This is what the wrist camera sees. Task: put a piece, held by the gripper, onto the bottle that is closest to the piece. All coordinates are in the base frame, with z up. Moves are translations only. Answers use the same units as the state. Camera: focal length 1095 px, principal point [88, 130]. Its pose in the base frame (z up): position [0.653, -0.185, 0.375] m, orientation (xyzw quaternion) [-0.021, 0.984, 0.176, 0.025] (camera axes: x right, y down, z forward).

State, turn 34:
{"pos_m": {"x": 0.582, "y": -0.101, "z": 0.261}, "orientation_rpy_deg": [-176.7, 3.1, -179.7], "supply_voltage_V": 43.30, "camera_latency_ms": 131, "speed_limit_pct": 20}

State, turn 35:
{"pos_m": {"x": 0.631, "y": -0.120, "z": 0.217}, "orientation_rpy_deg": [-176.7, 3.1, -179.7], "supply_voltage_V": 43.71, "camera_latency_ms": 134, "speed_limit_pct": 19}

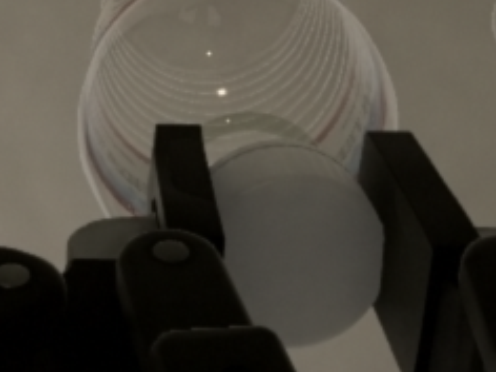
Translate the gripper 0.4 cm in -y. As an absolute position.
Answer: {"x": 0.631, "y": -0.124, "z": 0.217}

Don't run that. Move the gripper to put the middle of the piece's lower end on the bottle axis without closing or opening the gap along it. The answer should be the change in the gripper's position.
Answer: {"x": 0.002, "y": 0.004, "z": 0.000}
